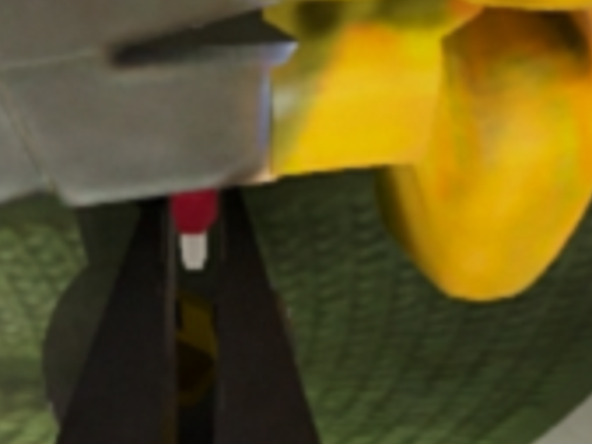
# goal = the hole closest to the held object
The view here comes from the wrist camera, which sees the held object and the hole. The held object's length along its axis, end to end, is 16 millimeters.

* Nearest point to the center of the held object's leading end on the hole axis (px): (165, 332)
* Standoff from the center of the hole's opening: 2.4 mm
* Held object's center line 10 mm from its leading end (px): (191, 211)
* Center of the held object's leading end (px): (193, 261)
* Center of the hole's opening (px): (167, 343)
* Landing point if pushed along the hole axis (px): (194, 274)
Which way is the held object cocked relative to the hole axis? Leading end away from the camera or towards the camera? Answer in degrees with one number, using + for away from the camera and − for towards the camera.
4.4
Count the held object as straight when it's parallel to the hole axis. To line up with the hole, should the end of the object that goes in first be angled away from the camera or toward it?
toward
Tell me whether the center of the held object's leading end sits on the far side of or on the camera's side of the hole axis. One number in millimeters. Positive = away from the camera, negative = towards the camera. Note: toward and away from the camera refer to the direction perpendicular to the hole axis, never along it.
6.8
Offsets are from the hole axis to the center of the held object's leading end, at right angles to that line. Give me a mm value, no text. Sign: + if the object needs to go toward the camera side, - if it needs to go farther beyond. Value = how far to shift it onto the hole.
6.8
